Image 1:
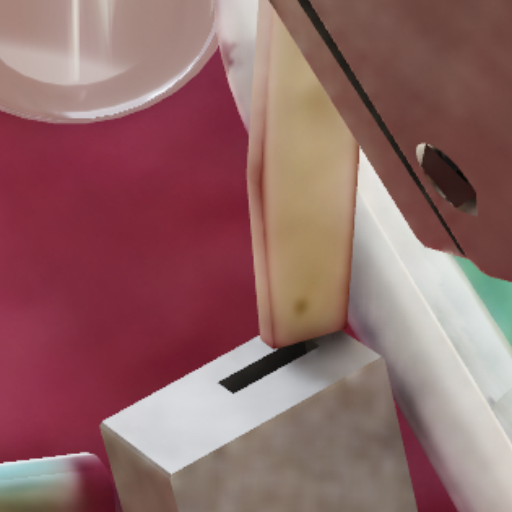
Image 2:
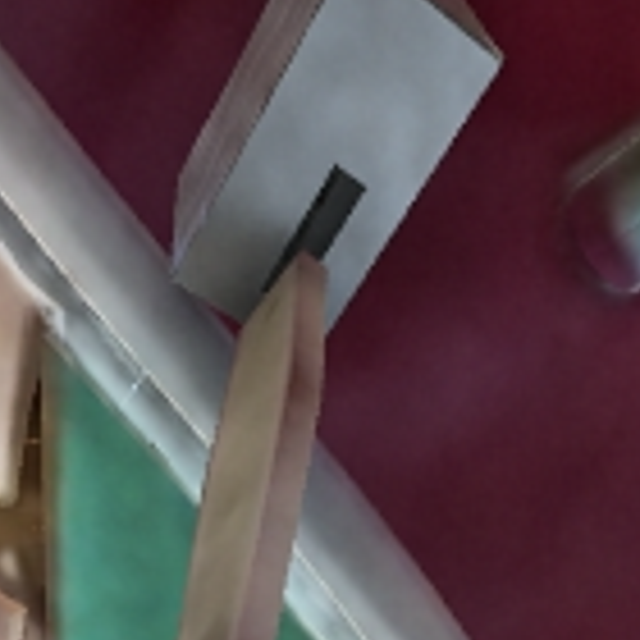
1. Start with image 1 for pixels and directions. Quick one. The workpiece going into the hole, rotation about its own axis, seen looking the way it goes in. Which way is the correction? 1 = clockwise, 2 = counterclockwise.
2
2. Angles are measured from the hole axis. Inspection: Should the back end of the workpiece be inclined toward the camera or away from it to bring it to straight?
The back end should be inclined 6° toward the camera.
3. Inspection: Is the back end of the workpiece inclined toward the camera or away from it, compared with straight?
The back end is inclined 6° away from the camera.
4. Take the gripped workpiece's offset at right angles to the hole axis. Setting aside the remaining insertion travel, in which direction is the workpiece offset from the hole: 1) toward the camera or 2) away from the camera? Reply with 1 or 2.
2
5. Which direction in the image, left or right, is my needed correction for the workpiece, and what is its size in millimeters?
Left, 5.9 mm
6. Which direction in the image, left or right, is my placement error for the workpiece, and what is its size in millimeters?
Right, 5.9 mm
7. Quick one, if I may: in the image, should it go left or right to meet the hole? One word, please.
left
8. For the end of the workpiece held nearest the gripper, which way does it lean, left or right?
right
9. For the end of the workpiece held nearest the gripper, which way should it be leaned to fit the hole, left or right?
left
